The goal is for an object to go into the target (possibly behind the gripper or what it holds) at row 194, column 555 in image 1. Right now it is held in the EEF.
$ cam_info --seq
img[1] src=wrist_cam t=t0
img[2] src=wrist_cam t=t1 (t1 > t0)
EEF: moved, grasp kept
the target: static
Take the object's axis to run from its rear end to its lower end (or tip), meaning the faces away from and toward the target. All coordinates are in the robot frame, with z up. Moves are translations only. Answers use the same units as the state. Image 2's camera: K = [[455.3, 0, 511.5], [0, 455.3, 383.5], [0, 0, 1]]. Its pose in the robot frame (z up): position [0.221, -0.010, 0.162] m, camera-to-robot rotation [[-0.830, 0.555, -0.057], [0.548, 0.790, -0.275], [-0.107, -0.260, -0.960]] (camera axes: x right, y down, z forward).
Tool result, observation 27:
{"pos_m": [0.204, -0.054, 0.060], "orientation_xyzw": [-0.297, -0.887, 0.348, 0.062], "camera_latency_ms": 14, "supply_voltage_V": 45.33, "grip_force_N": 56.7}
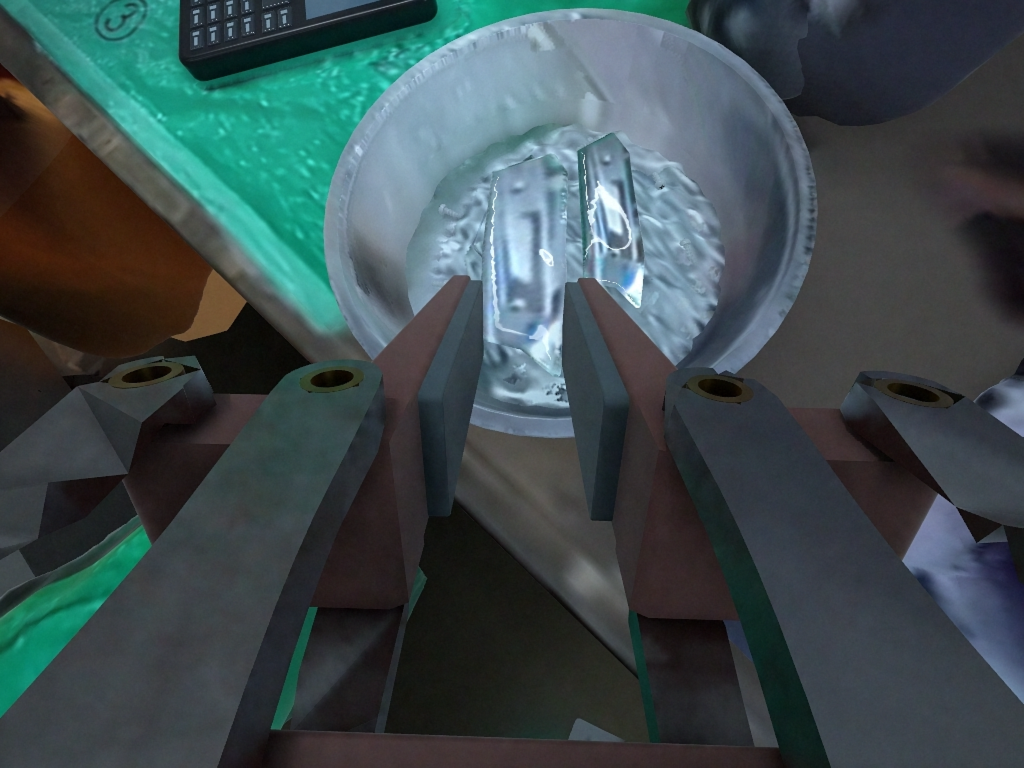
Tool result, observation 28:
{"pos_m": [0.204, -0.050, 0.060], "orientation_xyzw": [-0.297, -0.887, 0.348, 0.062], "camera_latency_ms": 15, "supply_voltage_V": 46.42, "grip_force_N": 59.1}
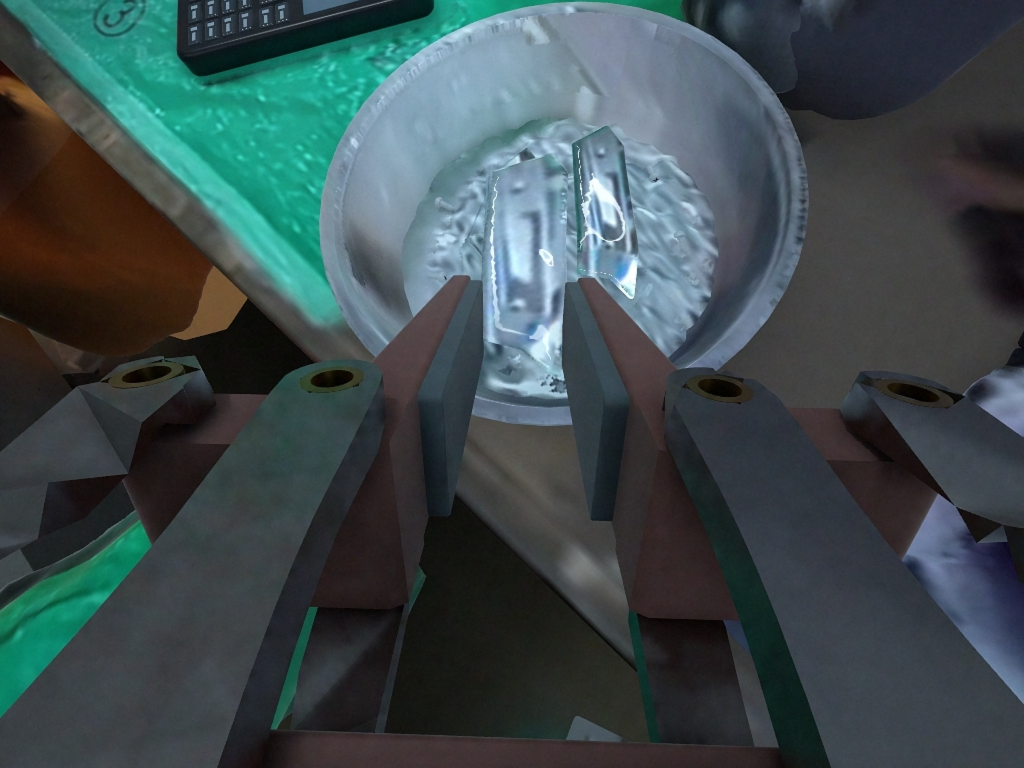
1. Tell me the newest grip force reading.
59.1 N
